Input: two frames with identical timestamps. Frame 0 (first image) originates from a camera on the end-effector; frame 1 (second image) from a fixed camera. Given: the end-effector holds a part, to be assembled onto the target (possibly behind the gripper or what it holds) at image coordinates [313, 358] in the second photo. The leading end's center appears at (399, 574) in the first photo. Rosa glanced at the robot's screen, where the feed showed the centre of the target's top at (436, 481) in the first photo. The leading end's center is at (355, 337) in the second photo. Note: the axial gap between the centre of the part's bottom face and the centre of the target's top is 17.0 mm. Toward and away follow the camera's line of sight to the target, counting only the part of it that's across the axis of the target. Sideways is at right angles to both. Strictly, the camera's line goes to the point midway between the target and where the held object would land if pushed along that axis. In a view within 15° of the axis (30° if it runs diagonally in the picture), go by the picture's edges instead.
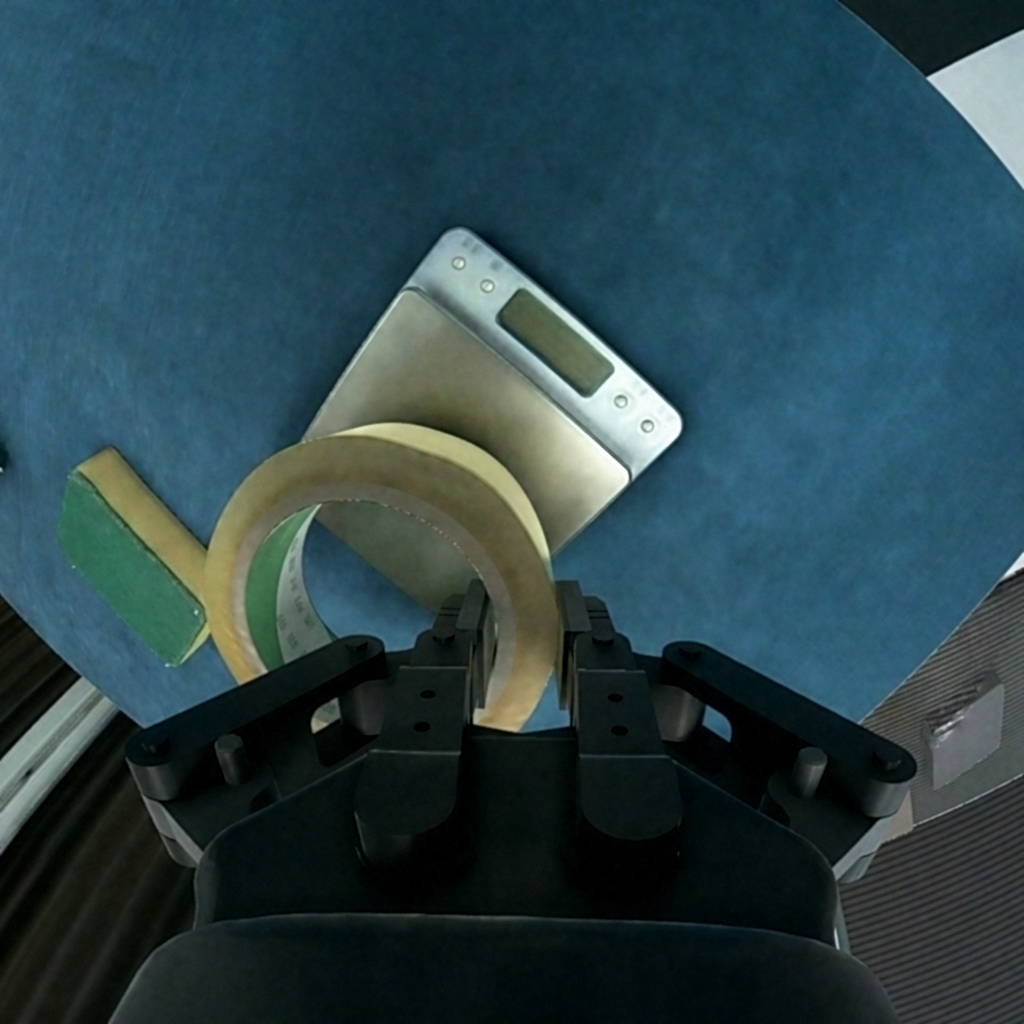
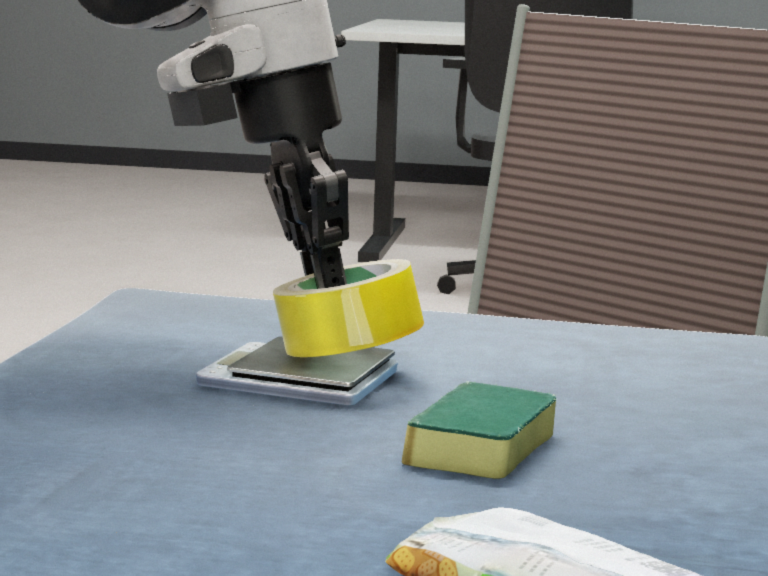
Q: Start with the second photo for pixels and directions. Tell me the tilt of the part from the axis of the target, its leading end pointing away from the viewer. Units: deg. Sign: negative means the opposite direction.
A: -4
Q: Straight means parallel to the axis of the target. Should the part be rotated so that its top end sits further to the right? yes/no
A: yes
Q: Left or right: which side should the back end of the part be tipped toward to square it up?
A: Right
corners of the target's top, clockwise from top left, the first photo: (406, 279), (640, 478), (464, 641), (273, 486)
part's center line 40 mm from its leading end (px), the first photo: (368, 622)
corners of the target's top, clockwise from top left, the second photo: (224, 367), (277, 335), (397, 349), (352, 383)
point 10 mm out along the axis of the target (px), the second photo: (313, 345)
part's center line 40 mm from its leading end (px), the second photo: (344, 284)
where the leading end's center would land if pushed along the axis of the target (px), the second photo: (355, 359)
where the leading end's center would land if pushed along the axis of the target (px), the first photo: (414, 551)
